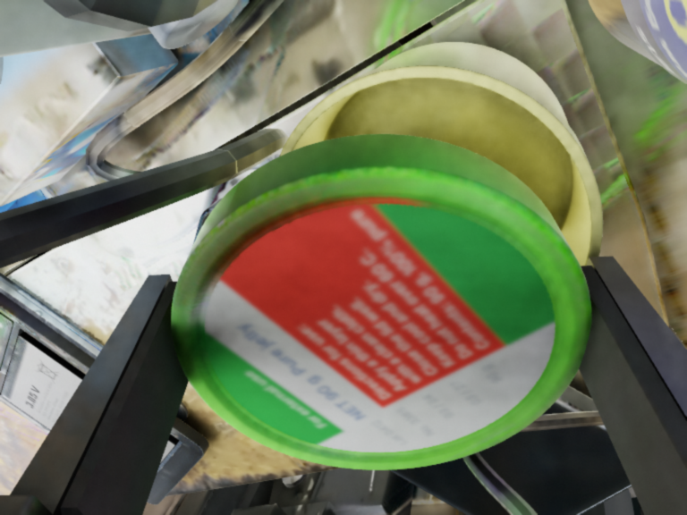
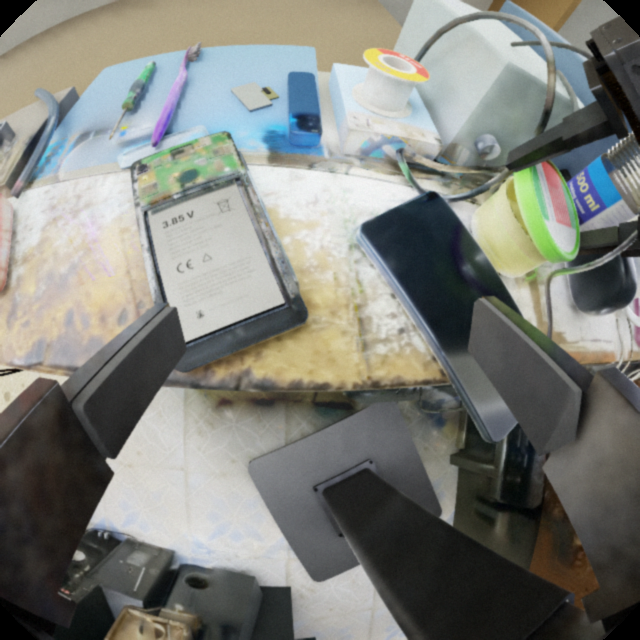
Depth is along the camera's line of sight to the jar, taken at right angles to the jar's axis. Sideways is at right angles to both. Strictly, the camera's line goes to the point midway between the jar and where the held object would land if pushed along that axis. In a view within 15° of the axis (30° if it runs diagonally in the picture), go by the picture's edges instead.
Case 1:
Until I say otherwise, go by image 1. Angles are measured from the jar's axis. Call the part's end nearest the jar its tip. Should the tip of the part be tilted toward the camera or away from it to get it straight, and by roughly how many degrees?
Away from the camera, 2°
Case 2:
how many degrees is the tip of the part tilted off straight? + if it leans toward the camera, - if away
+2°
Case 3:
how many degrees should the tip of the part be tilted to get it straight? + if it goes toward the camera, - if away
-2°
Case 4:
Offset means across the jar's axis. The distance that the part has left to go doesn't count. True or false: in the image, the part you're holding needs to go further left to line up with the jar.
False
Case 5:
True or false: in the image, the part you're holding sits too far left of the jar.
True
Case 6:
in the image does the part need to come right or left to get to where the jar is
right
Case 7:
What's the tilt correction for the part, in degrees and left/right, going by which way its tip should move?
16° right
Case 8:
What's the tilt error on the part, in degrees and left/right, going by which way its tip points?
16° left
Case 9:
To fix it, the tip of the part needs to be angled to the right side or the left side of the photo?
It needs to be angled to the right side.
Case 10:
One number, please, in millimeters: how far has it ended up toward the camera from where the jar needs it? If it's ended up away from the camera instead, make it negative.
-11.5 mm
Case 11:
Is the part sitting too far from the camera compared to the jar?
Yes
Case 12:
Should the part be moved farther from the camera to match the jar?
No
